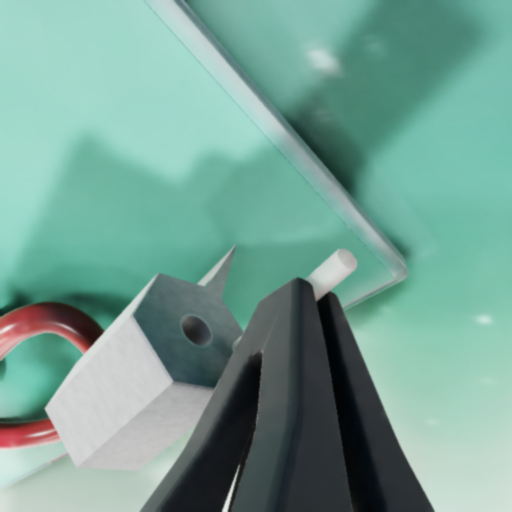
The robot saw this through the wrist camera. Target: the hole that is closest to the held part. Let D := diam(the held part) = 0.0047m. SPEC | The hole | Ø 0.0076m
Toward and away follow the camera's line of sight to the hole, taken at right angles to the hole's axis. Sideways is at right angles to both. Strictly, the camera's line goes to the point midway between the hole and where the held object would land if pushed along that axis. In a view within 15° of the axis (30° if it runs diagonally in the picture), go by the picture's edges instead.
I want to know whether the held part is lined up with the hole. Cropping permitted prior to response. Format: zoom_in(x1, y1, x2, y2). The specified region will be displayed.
zoom_in(150, 270, 300, 420)
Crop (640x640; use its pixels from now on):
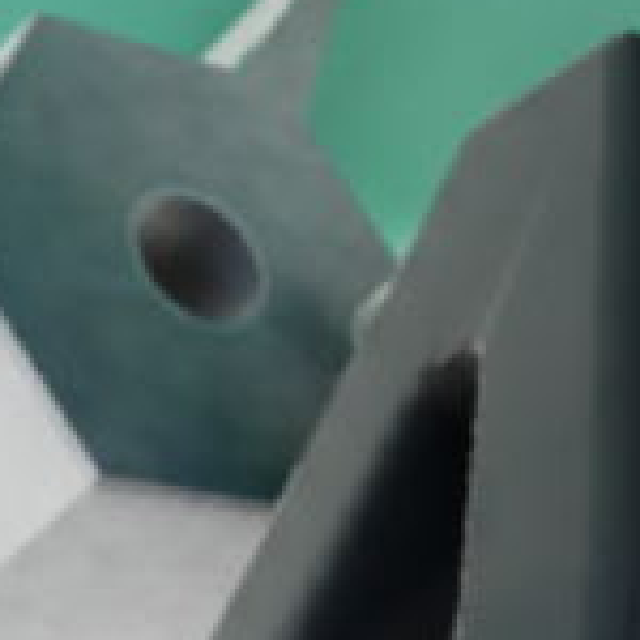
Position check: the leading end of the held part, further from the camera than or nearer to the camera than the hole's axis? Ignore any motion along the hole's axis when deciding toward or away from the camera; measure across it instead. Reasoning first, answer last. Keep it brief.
Leading end at (386, 345), hole at (199, 258)
Gap along the axis ≈ 2.4 mm
Pushed straight in, it lands at (359, 368)
Its miss has a component of 48.1 px further from the camera
Scale that way ≈ 12.51 px/mm
Offset = 48.1 / 12.51 = 3.8 mm
So: further
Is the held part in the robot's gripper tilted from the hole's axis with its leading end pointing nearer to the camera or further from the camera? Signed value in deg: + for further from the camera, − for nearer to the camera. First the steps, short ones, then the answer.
If it were straight, the held part would be seen about 51° from end-on
It's seen about 42° from end-on
Its tail end leans 51 - 42 = 9° nearer to the camera, so its leading end points further from the camera
So: 9
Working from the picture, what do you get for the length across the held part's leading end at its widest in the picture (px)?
90 px
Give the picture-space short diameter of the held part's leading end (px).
66 px
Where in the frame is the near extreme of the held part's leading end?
(361, 369)
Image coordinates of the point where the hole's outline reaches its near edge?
(159, 289)
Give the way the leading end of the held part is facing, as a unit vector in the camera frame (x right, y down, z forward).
[-0.53, 0.55, 0.64]
